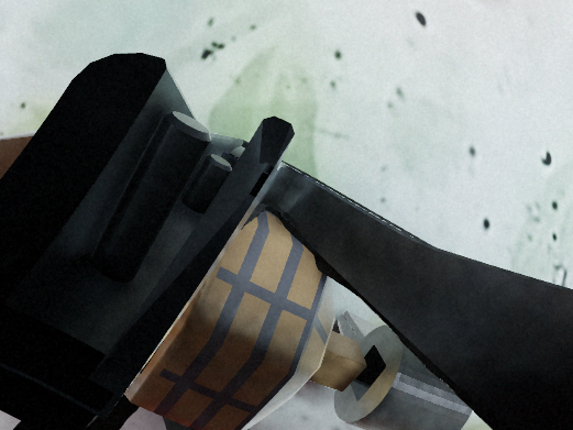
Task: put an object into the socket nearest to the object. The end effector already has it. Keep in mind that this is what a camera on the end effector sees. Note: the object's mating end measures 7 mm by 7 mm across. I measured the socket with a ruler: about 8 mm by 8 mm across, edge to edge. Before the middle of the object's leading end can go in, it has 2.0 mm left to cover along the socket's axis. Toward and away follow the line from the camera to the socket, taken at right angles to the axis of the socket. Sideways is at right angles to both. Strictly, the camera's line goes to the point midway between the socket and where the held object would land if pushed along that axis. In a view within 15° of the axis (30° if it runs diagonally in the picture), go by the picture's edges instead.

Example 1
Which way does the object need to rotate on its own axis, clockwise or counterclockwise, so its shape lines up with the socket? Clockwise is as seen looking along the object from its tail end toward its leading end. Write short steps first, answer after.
Across its leading end, its midline runs from (338, 379) to (363, 352)
Matched to the socket, that would run from (339, 381) to (362, 351)
So it's rolled about 8° clockwise
Answer: Counterclockwise
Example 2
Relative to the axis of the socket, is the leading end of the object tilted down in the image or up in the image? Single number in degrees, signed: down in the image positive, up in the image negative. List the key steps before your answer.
Leading end at (351, 366)
20 mm back along its center line: (250, 325)
If it were straight, that would be at (250, 317)
The difference has a component of 7.0 px down in the image
At about 6.17 px/mm, that's 7.0 / 6.17 = 1.1 mm
Its tail end leans asin(1.1 / 20) = 3° that way, so its leading end points up in the image
Answer: -3
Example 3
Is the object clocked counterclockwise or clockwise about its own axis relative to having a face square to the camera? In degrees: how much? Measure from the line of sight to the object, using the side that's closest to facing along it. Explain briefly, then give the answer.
Across its leading end, its midline runs from (338, 379) to (363, 352)
Square to the camera, that would run from (342, 384) to (359, 348)
So it's rolled about 32° clockwise
Answer: Clockwise, 32°
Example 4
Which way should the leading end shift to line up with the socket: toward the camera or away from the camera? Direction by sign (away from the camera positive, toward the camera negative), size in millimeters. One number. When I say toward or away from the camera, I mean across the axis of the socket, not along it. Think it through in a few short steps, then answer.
Leading end at (351, 366), socket at (366, 372)
Gap along the axis ≈ 2.0 mm
Pushed straight in, it lands at (360, 370)
Its miss has a component of 6.3 px away from the camera
Scale that way ≈ 2.71 px/mm
Offset = 6.3 / 2.71 = 2.3 mm
Answer: -2.3
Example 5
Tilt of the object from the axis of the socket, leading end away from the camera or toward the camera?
Away
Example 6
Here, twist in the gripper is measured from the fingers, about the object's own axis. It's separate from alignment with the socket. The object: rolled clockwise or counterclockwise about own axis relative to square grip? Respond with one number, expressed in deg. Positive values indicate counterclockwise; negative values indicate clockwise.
1
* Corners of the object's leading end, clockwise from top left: (358, 340), (368, 366), (342, 393), (335, 367)
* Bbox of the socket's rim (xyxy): [348, 344, 386, 402]
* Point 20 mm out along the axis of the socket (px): (265, 324)
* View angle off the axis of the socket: 61°
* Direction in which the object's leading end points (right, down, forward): [0.86, 0.50, 0.07]
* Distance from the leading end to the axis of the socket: 2.3 mm
